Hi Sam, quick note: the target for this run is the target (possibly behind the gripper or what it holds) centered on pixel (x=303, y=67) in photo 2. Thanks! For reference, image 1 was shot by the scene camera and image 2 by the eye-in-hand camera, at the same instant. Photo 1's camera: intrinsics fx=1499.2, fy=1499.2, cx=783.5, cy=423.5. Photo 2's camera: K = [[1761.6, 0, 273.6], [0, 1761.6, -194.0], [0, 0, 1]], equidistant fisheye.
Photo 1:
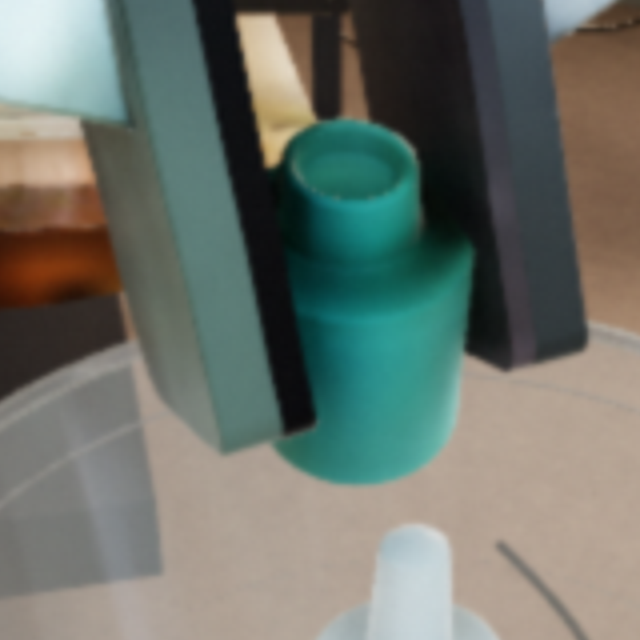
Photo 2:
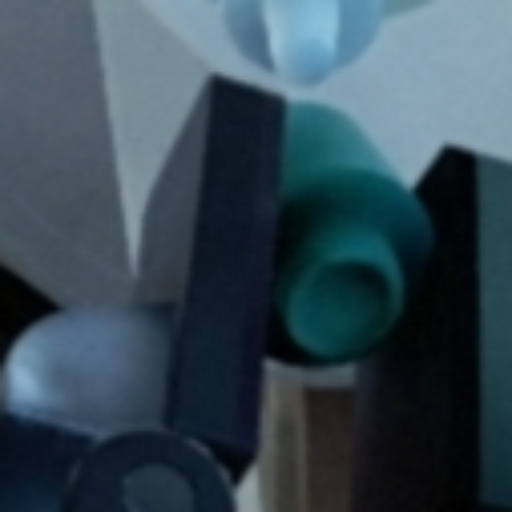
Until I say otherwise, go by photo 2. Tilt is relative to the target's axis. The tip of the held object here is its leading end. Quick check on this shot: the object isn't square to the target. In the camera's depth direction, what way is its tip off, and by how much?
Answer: Away from the camera, 7.7°

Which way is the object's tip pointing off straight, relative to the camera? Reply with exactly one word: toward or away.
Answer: away

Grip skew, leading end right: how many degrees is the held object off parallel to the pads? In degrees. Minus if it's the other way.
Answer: -2.5

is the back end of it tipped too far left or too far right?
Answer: right

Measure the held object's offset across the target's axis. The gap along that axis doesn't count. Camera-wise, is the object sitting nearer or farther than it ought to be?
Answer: farther

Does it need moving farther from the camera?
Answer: No.

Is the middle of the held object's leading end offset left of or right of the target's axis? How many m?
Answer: Left, 0.002 m

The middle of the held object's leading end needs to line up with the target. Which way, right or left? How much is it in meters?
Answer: Right, 0.002 m
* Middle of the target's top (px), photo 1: (415, 534)
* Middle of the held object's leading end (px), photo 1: (357, 407)
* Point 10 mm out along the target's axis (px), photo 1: (420, 443)
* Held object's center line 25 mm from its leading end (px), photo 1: (351, 187)
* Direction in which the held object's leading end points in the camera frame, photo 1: [-0.19, 0.65, 0.73]
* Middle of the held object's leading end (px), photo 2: (287, 185)
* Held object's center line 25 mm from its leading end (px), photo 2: (340, 293)
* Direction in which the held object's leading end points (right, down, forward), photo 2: [-0.17, -0.16, 0.97]
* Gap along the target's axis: 0.008 m
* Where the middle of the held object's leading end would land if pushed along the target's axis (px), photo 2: (287, 147)
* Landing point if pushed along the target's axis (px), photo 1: (355, 479)

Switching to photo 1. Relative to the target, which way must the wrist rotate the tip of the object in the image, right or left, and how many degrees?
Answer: Left, 1.7 degrees

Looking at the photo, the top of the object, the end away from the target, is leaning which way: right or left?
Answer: left

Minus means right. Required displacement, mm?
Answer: -5 mm
